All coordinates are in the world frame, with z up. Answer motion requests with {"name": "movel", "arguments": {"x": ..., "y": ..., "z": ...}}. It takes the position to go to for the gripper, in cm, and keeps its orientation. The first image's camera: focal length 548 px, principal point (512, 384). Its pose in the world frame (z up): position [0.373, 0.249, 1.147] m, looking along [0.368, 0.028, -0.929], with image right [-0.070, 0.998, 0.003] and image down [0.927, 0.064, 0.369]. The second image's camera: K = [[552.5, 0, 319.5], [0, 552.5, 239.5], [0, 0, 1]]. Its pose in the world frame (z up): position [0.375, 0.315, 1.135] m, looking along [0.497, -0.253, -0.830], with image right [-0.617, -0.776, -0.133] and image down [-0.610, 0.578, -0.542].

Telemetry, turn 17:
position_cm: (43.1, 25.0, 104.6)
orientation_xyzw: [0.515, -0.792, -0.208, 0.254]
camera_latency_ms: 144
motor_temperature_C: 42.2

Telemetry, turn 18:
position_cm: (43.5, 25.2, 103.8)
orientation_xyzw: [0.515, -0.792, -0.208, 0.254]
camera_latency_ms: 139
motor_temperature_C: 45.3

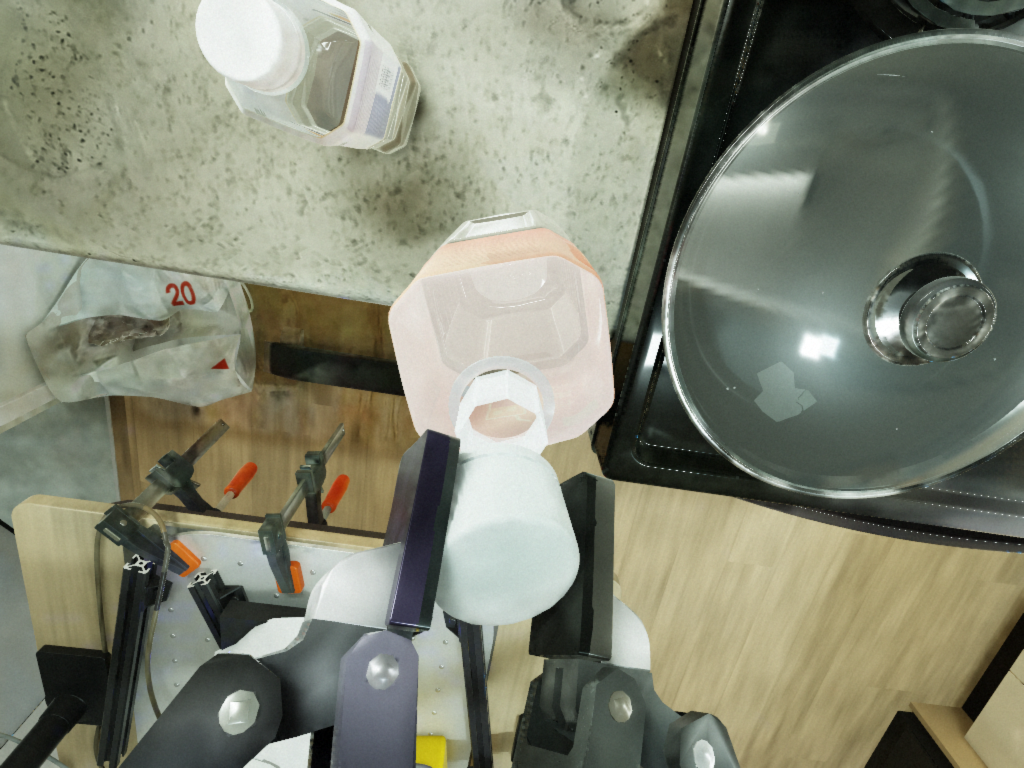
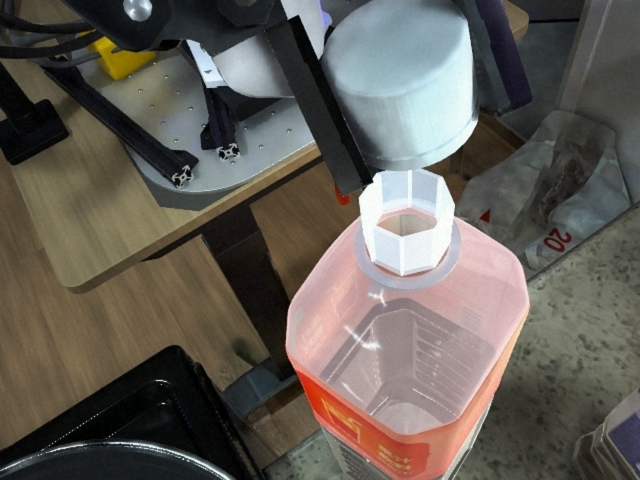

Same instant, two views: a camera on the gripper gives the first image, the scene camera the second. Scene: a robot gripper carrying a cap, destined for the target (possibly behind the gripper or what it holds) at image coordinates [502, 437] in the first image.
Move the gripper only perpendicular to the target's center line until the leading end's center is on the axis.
{"name": "movel", "arguments": {"x": 43.5, "y": 25.4, "z": 103.8}}

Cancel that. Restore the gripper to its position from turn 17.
{"name": "movel", "arguments": {"x": 43.1, "y": 25.0, "z": 104.6}}
